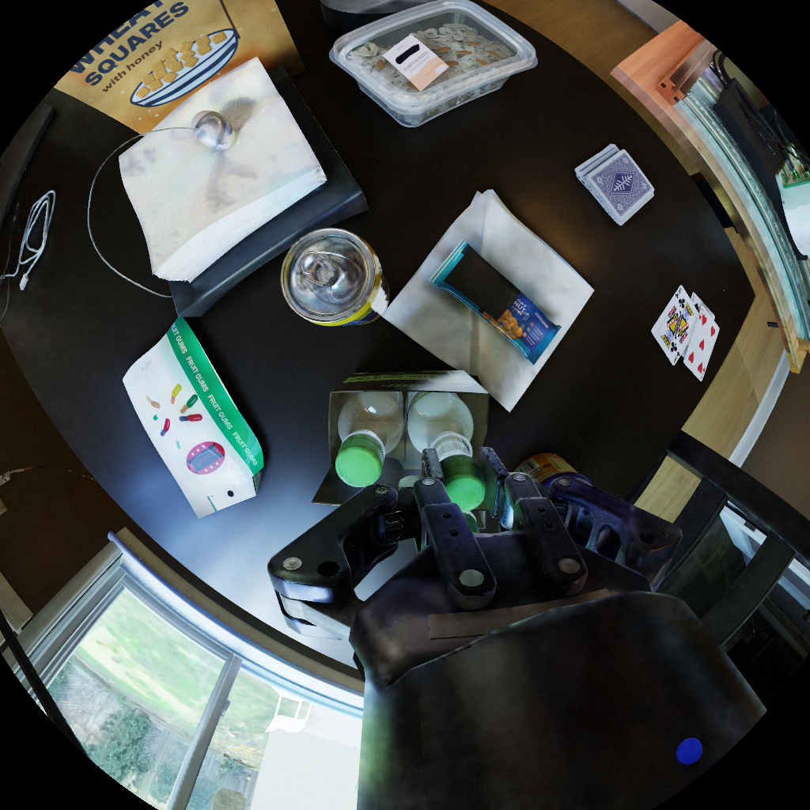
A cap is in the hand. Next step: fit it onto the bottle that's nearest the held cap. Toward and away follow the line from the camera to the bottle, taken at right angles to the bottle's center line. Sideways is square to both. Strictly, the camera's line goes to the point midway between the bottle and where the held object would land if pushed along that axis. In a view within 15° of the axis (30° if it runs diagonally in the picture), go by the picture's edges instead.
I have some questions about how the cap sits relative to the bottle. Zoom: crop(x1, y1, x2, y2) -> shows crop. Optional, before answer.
crop(420, 420, 520, 520)
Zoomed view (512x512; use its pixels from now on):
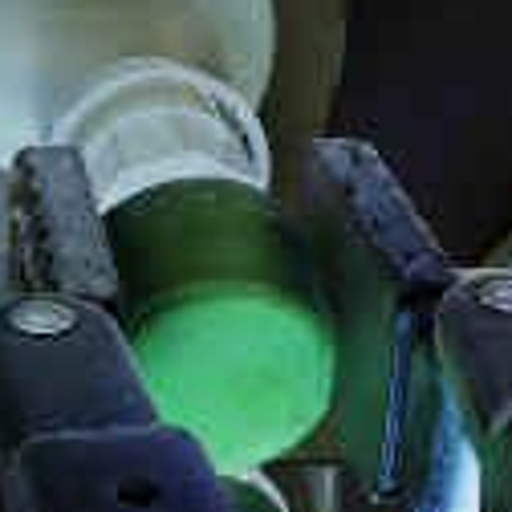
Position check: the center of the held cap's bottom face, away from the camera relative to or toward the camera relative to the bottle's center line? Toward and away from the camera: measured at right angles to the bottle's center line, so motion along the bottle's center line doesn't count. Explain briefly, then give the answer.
Leading end at [189, 281], bottle at [179, 241]
Gap along the axis ≈ 3.1 mm
Pushed straight on, it lands at [185, 267]
Its miss has a component of 26.7 px away from the camera
Scale that way ≈ 8.43 px/mm
Offset = 26.7 / 8.43 = 3.2 mm
So: away
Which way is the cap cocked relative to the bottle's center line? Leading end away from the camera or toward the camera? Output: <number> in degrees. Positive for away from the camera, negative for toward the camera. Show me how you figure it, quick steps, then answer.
Leading end at [189, 281]
10 mm back along its center line: [204, 338]
If it were straight, that would be at [205, 326]
The difference has a component of 12.4 px away from the camera
At about 8.72 px/mm, that's 12.4 / 8.72 = 1.4 mm
Its back end leans asin(1.4 / 10) = 8° that way, so its leading end points toward the camera
So: -8
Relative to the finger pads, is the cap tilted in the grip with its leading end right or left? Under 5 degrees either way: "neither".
neither
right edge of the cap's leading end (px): [308, 242]
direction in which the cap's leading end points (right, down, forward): [-0.01, -0.39, 0.92]
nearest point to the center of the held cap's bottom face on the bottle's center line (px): [184, 254]
